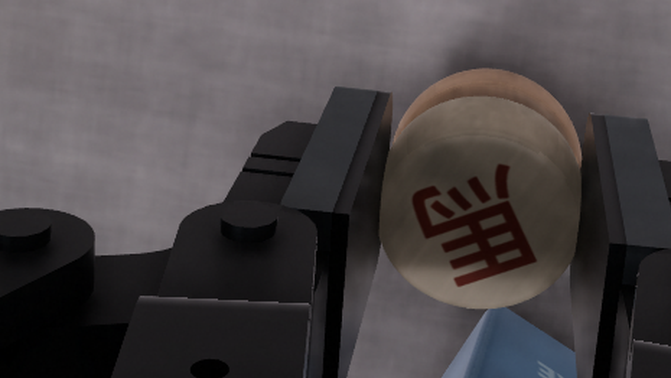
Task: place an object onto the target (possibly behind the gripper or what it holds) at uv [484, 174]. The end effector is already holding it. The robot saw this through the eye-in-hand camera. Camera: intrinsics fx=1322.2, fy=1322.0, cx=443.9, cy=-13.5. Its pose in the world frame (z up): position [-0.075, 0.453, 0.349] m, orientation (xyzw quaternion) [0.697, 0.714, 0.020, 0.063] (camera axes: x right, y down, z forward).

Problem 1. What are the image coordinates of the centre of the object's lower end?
(482, 181)
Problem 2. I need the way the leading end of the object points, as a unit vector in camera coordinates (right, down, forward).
[0.08, -0.36, 0.93]
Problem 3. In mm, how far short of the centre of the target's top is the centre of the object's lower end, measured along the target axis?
Hard to tell when looking along the axis: about 0 to 15 mm. A look from the side would help.
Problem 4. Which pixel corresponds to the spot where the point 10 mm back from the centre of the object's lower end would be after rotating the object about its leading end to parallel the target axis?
(479, 203)
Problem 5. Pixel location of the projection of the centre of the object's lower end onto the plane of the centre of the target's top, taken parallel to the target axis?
(483, 170)
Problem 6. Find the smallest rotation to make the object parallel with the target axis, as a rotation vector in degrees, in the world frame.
[-1, -15, 0]
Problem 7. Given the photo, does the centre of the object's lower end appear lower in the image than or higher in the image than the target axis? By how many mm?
0.5 mm higher
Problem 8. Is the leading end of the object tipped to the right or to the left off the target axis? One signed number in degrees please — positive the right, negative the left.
1.0
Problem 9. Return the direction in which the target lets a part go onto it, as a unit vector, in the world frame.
[0.00, 0.00, -1.00]
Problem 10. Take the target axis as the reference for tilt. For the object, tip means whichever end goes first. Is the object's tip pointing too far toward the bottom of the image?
No
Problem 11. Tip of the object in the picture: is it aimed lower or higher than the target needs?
higher
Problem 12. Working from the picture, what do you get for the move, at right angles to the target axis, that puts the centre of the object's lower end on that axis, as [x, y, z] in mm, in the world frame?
[0.5, 0.1, 0.0]
